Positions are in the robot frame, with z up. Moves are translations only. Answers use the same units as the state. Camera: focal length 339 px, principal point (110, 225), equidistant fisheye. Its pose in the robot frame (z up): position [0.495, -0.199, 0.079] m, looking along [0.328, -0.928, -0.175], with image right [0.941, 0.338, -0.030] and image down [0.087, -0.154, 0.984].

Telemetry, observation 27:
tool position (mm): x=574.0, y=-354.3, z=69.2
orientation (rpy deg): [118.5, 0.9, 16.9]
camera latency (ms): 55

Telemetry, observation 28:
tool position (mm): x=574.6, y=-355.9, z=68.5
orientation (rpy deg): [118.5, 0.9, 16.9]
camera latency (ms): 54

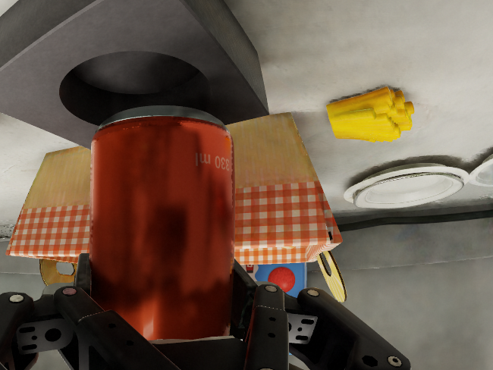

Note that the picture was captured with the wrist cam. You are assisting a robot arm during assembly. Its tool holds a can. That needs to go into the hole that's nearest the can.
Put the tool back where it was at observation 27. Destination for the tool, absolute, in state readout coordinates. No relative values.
x=574.0, y=-354.3, z=69.2

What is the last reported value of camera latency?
54 ms

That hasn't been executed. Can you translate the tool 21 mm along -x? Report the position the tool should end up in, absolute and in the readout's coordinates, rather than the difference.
x=553.6, y=-355.9, z=68.5

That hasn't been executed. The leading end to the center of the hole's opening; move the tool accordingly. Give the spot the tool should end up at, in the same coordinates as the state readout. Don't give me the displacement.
x=558.3, y=-350.0, z=62.0
